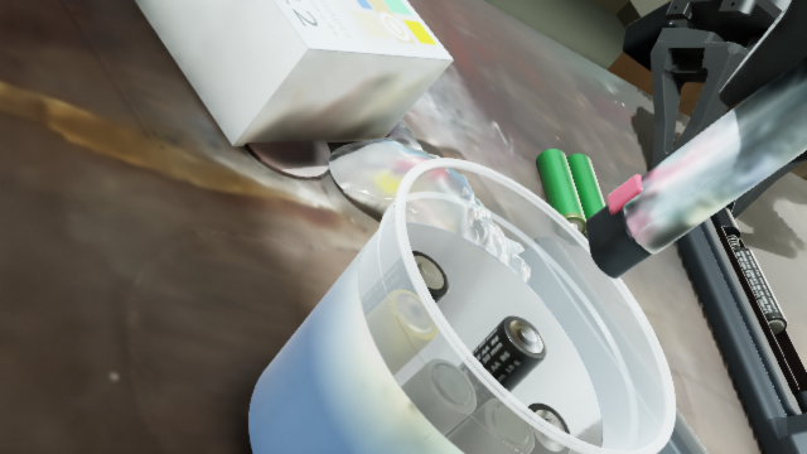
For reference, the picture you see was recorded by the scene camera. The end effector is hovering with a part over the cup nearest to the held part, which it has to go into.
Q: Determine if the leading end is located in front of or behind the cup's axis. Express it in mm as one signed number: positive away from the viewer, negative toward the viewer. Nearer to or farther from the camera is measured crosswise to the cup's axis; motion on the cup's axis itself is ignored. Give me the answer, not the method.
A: -0.9
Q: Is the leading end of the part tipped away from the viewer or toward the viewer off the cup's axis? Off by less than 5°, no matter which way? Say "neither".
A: neither
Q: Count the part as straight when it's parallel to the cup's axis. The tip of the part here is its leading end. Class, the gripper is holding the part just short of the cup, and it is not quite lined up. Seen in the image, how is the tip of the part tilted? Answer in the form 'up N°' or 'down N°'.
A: up 5°
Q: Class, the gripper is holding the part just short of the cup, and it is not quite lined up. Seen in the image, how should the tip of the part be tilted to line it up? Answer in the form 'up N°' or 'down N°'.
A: down 5°
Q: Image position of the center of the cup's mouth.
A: [543, 295]
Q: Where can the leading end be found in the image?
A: [600, 249]
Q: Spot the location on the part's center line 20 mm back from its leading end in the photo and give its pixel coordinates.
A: [675, 195]
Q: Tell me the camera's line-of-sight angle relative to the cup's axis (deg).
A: 63
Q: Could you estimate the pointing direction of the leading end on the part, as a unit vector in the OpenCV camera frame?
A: [-0.67, 0.56, 0.49]
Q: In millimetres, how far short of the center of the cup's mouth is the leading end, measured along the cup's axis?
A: 17.7 mm
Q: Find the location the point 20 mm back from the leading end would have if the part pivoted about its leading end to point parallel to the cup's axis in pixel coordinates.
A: [669, 189]
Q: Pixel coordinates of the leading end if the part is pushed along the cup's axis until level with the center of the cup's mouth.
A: [543, 298]
